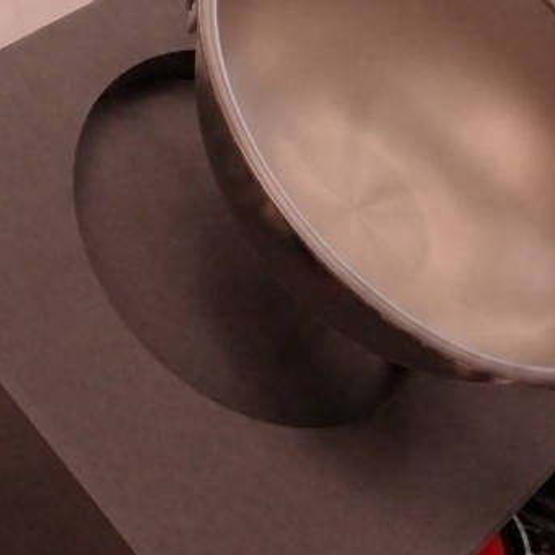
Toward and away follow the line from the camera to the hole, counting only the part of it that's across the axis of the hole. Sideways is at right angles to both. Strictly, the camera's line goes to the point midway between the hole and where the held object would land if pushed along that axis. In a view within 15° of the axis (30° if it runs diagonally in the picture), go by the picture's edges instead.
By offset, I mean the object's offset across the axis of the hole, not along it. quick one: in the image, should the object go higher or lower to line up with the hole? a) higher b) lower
a

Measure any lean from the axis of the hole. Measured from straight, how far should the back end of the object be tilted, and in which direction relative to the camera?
4.9°, toward the camera

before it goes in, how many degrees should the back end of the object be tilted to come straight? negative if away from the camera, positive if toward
+4.9°
